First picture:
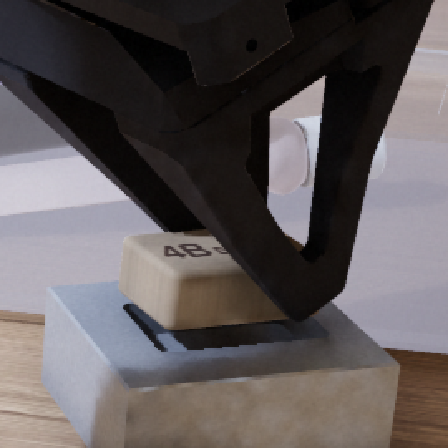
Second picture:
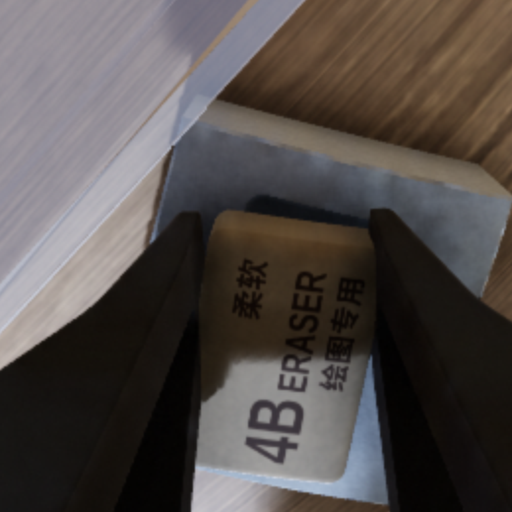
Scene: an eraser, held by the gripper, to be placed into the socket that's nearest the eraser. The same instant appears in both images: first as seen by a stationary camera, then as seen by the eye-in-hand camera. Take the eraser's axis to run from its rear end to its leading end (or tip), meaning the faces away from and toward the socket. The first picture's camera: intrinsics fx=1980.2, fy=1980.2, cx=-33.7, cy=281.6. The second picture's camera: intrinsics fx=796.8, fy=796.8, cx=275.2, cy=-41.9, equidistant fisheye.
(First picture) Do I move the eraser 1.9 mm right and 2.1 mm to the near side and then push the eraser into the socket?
No. Tilt the eraser's rear end 2.6 deg to the near side, pivoting on its leading end. Roll it 6.4 deg clockwise, as seen from its rear end. Then make that move, and slide it straight in.
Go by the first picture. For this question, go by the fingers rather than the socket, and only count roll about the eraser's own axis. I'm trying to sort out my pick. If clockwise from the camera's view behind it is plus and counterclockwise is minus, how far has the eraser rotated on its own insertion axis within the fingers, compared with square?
9.7°
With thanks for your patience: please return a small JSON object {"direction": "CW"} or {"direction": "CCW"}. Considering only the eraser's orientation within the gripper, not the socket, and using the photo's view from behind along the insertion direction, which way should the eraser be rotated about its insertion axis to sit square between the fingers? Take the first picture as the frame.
{"direction": "CCW"}
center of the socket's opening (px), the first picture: x=225, y=320
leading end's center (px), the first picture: x=217, y=304
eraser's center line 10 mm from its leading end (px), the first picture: x=222, y=262
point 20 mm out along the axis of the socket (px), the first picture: x=232, y=236
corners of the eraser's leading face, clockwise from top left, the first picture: x=114, y=291, x=264, y=277, x=322, y=317, x=166, y=333
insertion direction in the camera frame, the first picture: [-0.03, 0.92, 0.40]
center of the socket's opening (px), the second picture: x=297, y=325
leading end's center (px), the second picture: x=280, y=332
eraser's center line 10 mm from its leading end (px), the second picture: x=279, y=358
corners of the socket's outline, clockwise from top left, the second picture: x=250, y=191, x=412, y=229, x=340, y=440, x=189, y=407
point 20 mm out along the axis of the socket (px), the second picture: x=302, y=384
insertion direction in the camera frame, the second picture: [0.00, 0.02, 1.00]
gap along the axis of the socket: 2.7 mm
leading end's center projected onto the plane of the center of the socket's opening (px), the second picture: x=279, y=325
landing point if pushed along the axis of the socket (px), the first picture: x=216, y=315
